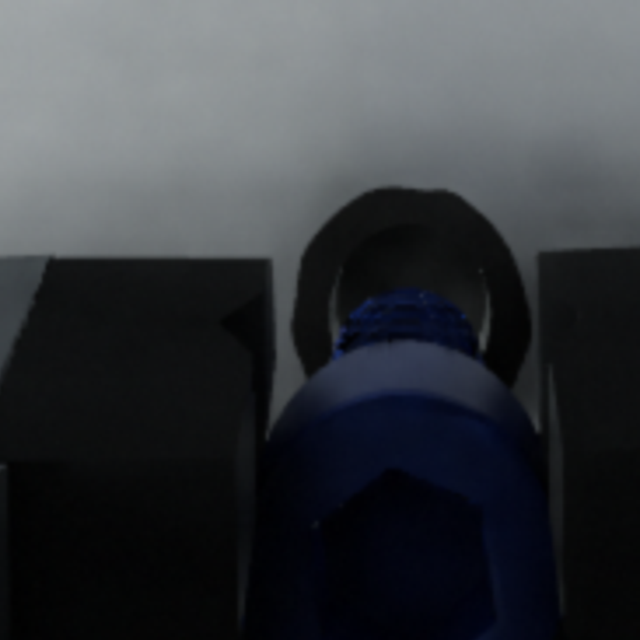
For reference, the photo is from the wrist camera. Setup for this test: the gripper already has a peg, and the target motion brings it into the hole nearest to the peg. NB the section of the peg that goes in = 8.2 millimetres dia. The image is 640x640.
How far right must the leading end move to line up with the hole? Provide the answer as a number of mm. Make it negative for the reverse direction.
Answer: +0.1

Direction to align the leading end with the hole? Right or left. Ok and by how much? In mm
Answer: Right, 0.1 mm

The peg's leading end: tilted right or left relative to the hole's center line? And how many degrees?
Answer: 0°

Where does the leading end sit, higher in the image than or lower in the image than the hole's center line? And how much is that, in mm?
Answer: Lower, 2.5 mm

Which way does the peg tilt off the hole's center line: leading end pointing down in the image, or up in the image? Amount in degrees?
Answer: Up, 9°

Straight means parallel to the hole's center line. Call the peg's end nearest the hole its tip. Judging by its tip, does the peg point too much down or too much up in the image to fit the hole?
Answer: up

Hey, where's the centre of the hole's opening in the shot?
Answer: (409, 314)

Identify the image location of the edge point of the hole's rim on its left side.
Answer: (328, 314)

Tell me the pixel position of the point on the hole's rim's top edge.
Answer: (410, 223)

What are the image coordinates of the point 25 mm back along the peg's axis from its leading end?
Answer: (402, 544)

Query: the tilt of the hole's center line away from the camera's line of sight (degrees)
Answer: 4°

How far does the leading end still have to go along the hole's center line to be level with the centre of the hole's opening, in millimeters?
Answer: Unclear when looking along the axis: about 0 to 10 mm. A look from the side would settle it.

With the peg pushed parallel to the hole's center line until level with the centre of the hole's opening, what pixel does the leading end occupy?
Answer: (407, 366)

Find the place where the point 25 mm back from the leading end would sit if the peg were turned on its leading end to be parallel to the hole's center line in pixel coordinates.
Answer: (401, 436)
